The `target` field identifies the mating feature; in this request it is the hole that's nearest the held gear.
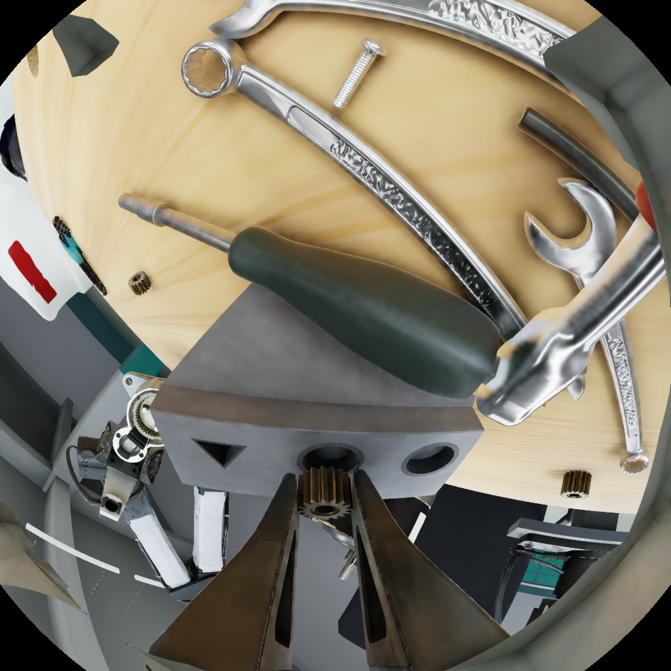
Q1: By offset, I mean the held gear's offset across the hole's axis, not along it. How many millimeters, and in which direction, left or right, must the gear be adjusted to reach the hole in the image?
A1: 2.6 mm, right
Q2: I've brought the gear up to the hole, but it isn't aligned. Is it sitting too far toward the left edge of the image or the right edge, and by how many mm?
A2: The left edge, 2.6 mm
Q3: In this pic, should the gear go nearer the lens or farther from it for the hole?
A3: Nearer
